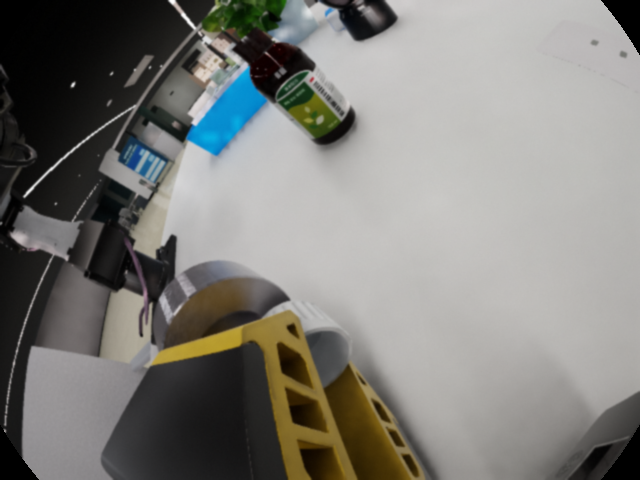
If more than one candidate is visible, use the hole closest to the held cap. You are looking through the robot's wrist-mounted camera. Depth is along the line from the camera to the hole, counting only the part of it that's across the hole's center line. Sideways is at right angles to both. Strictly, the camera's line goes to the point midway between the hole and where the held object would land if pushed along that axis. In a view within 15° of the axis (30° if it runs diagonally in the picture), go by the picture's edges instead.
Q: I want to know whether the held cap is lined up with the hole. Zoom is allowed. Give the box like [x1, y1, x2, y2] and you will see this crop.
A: [160, 230, 390, 460]
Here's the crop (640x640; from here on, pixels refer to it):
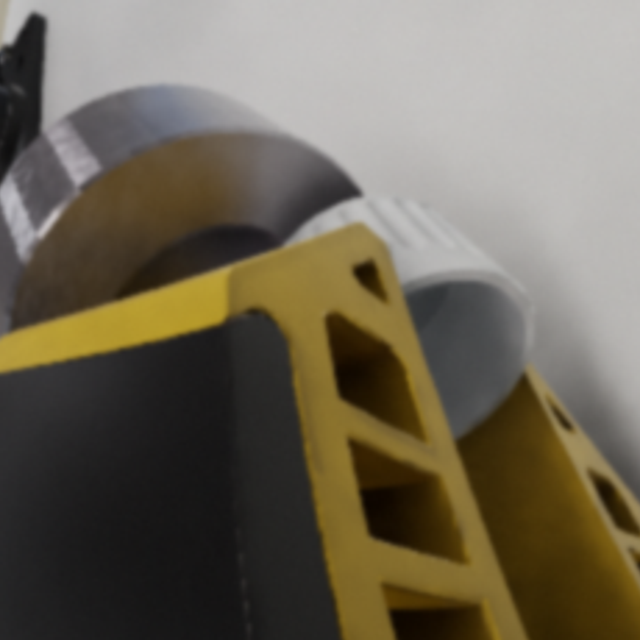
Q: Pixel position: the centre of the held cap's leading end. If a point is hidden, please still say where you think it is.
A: (362, 283)
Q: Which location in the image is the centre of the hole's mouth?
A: (215, 330)
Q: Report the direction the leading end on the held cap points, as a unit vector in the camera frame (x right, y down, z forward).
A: [-0.47, -0.25, 0.85]
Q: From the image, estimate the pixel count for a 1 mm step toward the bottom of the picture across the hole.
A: 7.4
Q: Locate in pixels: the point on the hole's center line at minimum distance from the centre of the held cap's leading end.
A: (229, 346)
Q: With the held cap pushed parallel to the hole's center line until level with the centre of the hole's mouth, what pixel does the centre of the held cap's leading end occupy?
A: (345, 271)
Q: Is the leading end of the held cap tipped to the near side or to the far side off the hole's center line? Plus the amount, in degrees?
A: far side, 5.4°
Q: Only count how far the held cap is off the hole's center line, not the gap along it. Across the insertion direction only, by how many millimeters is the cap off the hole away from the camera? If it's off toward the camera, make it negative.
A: +9.6 mm
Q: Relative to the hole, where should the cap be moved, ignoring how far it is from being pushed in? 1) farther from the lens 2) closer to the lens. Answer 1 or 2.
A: 2
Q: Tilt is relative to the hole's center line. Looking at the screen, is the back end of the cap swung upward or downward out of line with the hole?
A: downward
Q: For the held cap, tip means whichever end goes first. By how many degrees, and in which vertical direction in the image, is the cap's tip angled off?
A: 12.7° up
